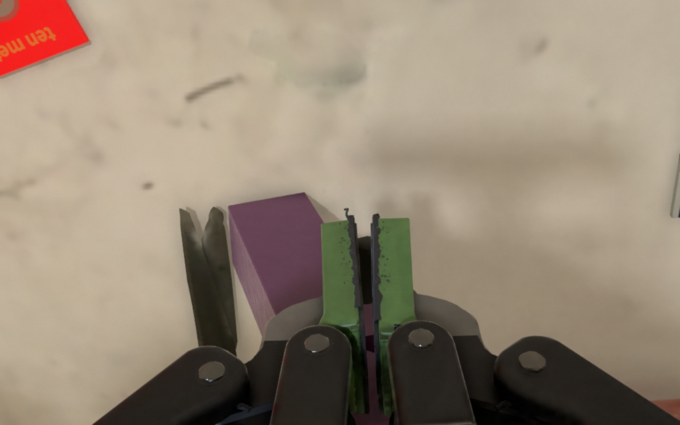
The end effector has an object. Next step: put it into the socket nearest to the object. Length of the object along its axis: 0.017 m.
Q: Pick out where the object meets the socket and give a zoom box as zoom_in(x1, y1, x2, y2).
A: zoom_in(270, 210, 430, 370)
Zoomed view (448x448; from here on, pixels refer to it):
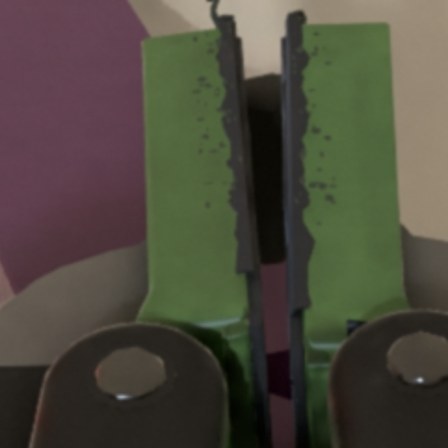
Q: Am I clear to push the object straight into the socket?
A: Not yet. Swing the object's back end 7 degrees toward the viewer, pivoting on its leading end. Move the object 3 mm to the right and 2 mm away from the viewer. Then slide it straight in.
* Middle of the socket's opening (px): [289, 373]
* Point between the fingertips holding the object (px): [272, 119]
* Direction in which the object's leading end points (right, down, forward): [-0.02, 0.90, 0.44]
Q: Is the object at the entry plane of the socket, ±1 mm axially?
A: No
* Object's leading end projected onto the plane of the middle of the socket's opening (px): [259, 385]
